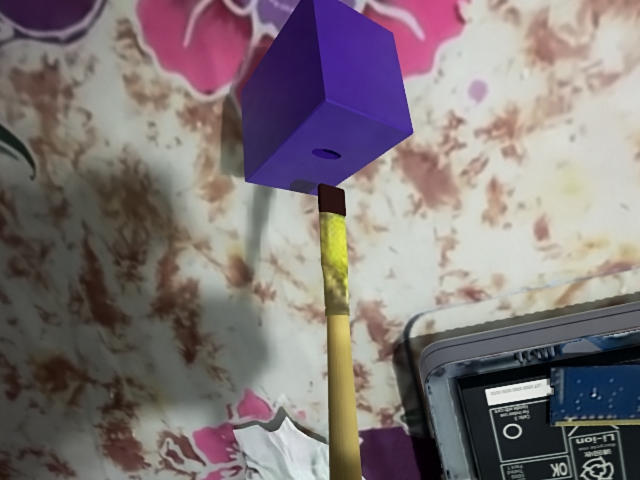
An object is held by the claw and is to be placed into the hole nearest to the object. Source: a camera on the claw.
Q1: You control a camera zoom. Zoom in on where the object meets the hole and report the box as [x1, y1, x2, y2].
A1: [210, 90, 420, 300]
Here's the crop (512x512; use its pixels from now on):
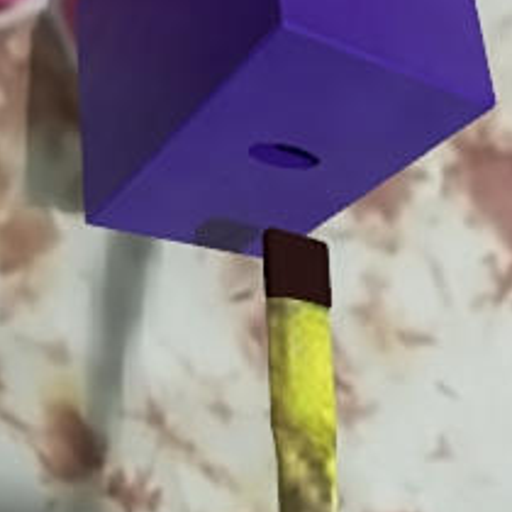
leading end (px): [295, 235]
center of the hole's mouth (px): [284, 156]
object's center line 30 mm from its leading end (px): [306, 459]
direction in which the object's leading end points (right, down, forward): [-0.04, -0.95, 0.31]
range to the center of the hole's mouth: 12.0 cm
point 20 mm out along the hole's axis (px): [300, 295]
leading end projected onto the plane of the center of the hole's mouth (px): [286, 162]
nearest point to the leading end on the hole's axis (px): [293, 230]
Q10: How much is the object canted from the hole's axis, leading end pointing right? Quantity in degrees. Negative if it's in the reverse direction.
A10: 4
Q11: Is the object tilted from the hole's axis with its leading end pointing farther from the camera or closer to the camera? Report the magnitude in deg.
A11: farther, 1 degree
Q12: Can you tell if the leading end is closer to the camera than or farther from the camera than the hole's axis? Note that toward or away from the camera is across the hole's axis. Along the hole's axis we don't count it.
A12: farther
